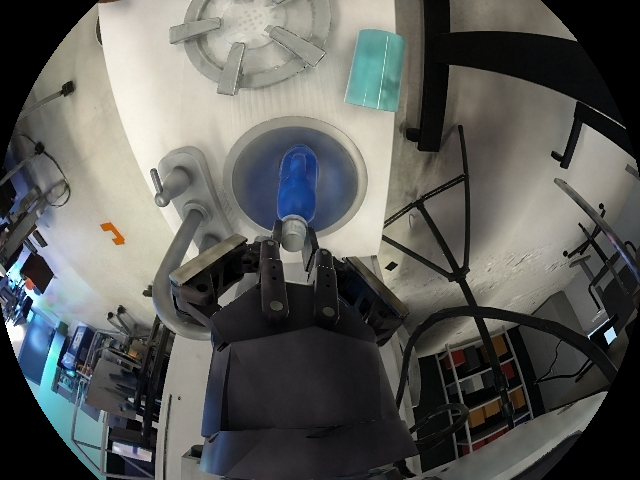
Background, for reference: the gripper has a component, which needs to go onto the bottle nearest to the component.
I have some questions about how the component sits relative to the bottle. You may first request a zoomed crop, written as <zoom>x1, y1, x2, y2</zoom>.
<zoom>230, 170, 330, 270</zoom>
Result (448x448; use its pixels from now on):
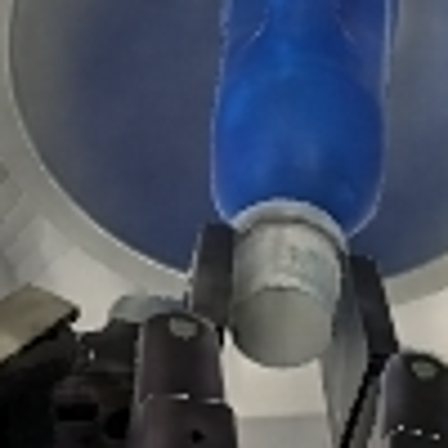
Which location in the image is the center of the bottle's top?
(295, 201)
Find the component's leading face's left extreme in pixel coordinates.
(218, 251)
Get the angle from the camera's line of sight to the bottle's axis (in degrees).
37
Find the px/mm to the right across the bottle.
4.8
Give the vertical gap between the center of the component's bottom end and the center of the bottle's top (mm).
17.2
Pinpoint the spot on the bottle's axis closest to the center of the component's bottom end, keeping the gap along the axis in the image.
(293, 254)
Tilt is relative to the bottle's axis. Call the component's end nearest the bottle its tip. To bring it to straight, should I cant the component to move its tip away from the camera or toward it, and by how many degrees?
Tip toward the camera, 7°
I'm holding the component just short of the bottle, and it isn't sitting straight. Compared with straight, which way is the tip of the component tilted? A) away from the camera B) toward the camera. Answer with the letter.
A
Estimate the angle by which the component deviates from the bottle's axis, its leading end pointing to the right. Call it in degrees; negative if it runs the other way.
-1
